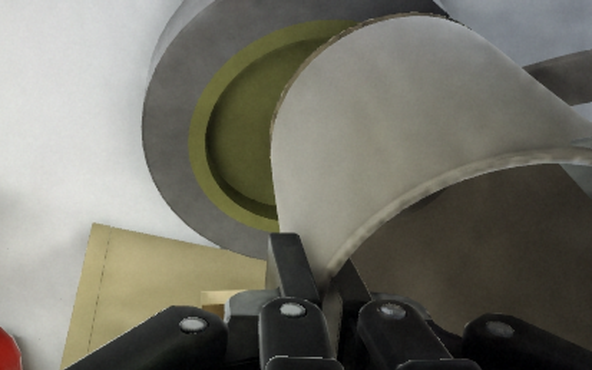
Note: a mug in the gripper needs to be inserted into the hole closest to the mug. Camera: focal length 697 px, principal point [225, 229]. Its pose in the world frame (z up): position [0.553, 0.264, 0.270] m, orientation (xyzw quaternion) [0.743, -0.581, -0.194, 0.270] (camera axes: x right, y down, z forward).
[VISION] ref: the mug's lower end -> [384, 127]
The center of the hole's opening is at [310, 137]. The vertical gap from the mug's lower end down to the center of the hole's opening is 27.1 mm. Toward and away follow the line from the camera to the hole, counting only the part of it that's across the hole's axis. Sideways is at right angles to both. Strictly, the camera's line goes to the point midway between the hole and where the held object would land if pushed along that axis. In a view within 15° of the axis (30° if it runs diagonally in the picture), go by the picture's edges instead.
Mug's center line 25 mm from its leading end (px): [402, 161]
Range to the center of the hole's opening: 28.1 cm
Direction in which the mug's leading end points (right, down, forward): [-0.05, -0.55, 0.83]
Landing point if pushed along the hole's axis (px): [369, 91]
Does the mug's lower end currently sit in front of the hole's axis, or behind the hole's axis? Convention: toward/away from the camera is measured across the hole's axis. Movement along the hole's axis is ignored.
In front
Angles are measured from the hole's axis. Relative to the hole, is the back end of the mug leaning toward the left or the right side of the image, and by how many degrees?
Toward the right side, 3 degrees
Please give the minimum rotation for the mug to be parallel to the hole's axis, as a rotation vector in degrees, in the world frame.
[0, -5, 0]
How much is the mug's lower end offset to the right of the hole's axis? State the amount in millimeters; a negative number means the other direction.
26.7
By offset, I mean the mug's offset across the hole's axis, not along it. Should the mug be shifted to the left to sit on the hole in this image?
Yes
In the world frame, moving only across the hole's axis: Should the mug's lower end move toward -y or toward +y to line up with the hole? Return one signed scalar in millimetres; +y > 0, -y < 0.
15.2
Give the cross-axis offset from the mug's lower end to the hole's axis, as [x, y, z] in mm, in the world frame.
[-24.7, 15.2, 0.0]
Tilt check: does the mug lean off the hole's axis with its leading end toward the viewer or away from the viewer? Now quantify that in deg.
Away, 4°
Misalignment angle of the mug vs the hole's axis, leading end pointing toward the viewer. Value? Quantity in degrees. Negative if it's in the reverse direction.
-4
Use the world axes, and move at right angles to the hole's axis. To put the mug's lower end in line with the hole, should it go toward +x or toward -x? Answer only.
-x
